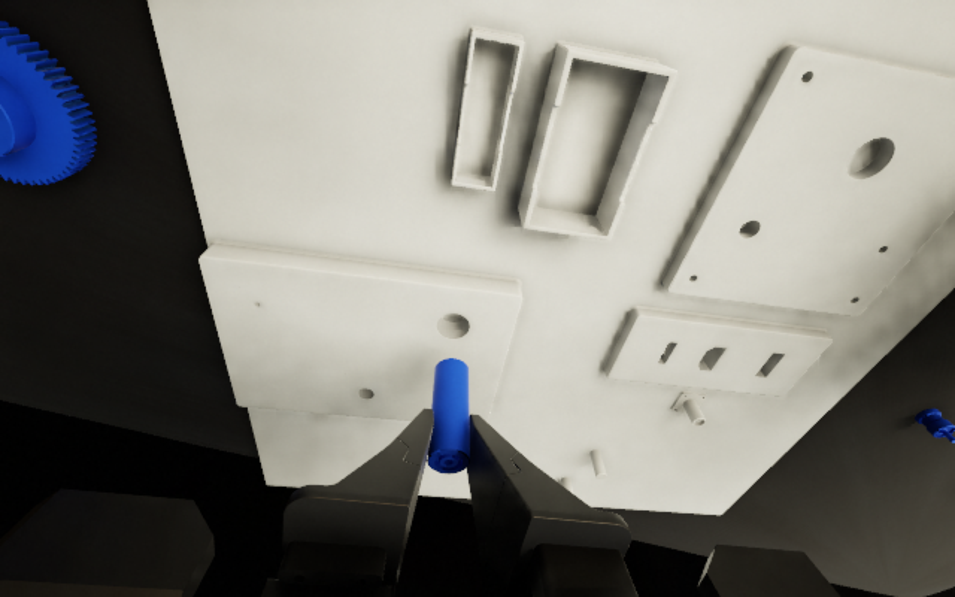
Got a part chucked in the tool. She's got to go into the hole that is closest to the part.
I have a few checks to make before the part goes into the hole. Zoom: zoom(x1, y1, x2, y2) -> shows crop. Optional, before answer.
zoom(330, 290, 560, 520)
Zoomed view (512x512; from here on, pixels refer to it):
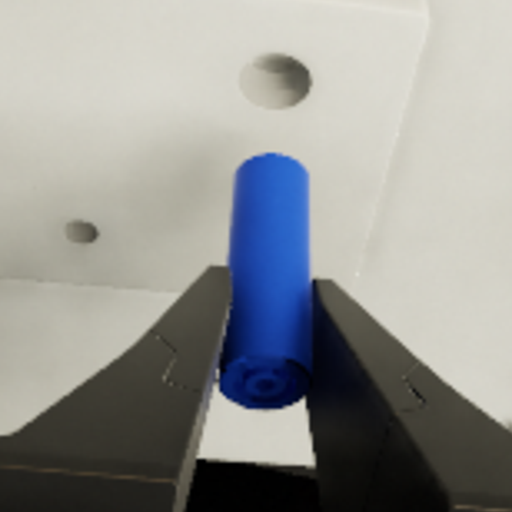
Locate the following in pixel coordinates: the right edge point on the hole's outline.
(311, 84)
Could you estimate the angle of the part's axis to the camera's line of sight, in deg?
45
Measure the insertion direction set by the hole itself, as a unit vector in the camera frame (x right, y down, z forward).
[-0.02, -0.60, 0.80]
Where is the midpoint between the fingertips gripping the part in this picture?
(273, 287)
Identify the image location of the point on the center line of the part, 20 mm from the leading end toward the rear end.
(269, 253)
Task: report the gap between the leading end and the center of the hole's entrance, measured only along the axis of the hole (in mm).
24.9
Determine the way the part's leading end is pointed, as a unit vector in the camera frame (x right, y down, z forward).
[-0.03, -0.58, 0.81]
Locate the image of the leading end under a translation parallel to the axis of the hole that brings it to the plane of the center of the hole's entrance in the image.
(274, 101)
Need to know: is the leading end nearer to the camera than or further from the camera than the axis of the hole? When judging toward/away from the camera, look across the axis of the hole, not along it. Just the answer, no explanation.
Further
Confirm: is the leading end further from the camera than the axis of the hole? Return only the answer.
Yes
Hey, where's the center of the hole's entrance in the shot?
(274, 82)
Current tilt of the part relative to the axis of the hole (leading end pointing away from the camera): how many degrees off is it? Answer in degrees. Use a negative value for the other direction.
1
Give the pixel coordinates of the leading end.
(271, 179)
